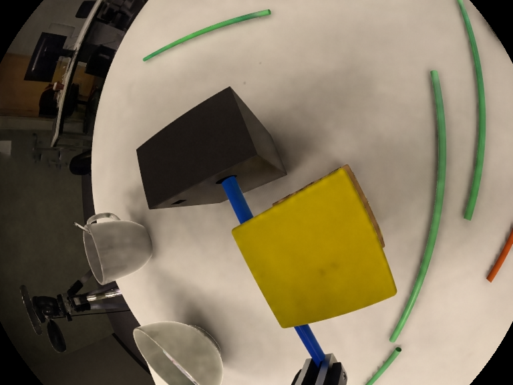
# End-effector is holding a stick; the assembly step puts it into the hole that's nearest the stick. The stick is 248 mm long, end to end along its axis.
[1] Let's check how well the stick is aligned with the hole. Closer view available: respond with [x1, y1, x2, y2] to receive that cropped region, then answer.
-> [170, 150, 270, 250]
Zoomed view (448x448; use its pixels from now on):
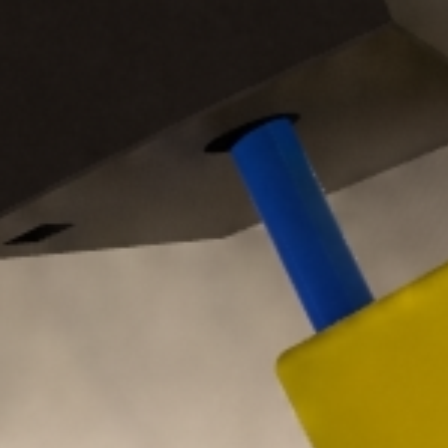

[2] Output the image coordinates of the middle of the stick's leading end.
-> (259, 135)

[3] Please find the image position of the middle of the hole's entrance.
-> (252, 133)

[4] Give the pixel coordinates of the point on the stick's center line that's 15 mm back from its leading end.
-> (313, 246)

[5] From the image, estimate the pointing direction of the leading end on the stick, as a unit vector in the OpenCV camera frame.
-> [-0.45, -0.88, 0.14]

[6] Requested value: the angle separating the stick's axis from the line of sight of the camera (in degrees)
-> 75°

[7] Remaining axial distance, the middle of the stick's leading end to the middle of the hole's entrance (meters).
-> 0.0006 m

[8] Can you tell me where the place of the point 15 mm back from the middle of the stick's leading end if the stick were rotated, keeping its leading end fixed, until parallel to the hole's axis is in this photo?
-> (301, 252)

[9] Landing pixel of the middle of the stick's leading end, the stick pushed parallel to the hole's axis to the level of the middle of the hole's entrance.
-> (257, 130)

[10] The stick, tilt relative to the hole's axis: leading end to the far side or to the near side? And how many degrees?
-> far side, 2°

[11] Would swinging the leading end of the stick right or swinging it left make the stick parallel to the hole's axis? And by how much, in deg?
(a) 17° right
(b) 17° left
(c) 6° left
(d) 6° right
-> d

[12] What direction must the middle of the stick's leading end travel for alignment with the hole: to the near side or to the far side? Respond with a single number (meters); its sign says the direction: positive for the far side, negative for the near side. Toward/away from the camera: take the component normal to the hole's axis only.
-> 0.0005
